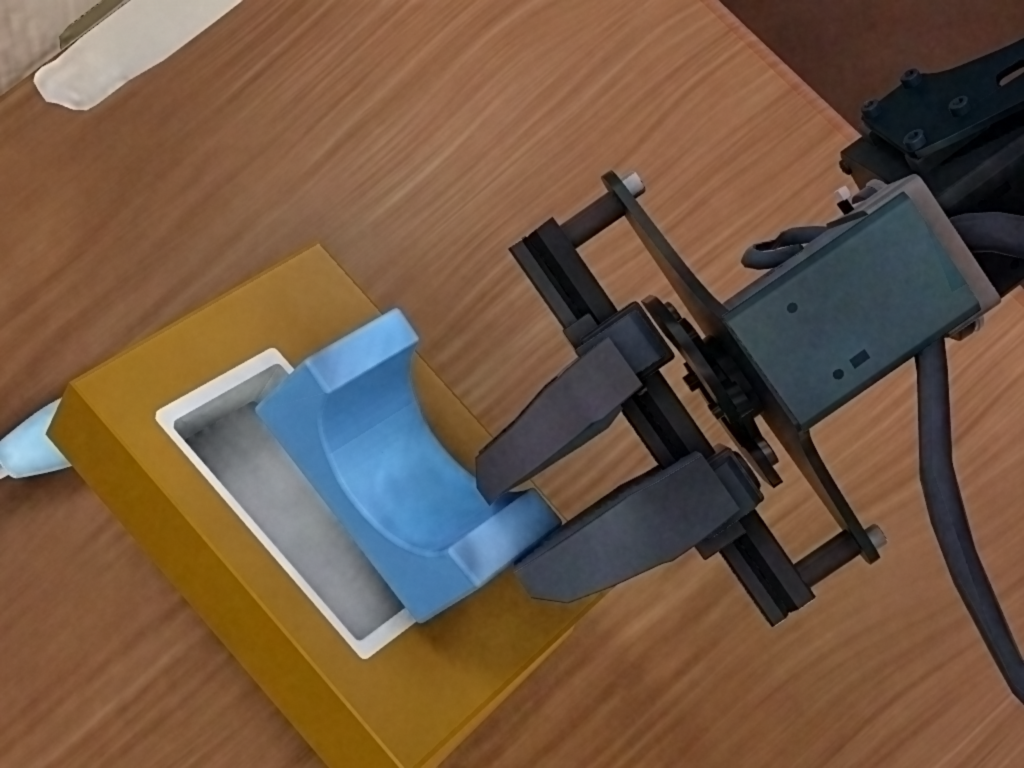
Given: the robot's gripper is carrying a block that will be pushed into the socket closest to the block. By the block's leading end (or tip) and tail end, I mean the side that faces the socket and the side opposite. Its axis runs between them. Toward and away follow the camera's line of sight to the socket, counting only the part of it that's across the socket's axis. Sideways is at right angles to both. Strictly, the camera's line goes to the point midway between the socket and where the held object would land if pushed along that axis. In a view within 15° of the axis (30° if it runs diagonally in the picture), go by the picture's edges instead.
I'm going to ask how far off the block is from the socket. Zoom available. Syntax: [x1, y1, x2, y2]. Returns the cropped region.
[70, 198, 640, 768]
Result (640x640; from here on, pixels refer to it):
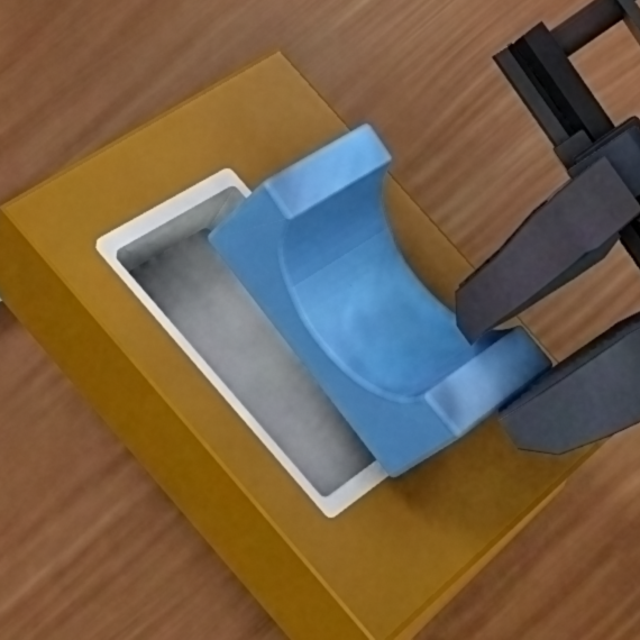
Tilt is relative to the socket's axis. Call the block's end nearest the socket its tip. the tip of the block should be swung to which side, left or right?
right
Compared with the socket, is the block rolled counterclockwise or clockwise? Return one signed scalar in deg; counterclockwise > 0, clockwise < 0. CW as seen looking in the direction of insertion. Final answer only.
0
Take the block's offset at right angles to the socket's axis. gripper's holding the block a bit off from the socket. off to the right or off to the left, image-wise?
to the right
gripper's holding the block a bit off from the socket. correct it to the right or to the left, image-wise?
to the left
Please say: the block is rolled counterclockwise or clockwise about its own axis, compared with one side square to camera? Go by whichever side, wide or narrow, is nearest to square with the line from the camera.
clockwise
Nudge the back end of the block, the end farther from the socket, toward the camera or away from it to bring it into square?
Away from it
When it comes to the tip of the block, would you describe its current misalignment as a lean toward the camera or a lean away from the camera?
Away
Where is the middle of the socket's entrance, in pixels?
(277, 335)
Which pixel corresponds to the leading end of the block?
(347, 325)
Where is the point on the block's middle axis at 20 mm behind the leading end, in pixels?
(390, 289)
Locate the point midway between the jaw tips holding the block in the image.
(483, 378)
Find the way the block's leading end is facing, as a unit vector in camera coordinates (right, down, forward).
[-0.49, 0.41, 0.77]
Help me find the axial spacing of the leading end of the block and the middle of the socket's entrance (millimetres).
11.9
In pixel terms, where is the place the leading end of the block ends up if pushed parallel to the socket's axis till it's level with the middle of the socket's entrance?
(326, 351)
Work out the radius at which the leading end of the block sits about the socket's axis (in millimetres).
11.2
